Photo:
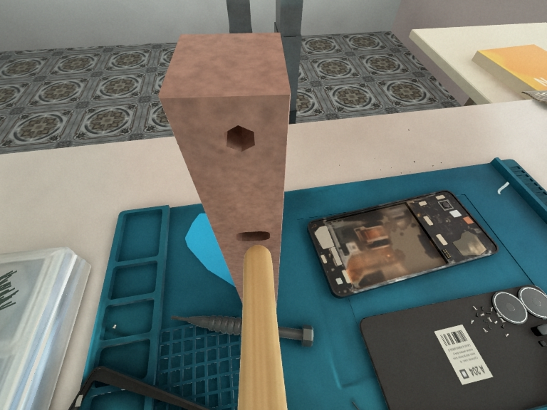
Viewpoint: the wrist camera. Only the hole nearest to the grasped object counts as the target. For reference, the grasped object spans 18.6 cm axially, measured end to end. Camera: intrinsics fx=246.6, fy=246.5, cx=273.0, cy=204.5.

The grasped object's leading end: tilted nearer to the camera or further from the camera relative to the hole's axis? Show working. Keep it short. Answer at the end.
If it were straight, the grasped object would be seen about 65° from end-on
It's seen about 57° from end-on
Its rear end leans 65 - 57 = 8° nearer to the camera, so its leading end points further from the camera
=> Further
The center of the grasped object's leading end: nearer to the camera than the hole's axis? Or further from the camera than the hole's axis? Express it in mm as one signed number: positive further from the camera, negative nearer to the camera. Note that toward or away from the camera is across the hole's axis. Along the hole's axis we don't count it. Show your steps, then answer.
Leading end at (257, 246), hole at (253, 236)
Gap along the axis ≈ 5.8 mm
Pushed straight in, it lands at (257, 232)
Its miss has a component of 3.7 px nearer to the camera
Scale that way ≈ 1.23 px/mm
Offset = 3.7 / 1.23 = 3.0 mm
=> -3.0
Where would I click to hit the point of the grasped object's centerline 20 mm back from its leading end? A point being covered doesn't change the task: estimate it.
(259, 300)
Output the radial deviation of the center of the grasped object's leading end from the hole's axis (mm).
3.4
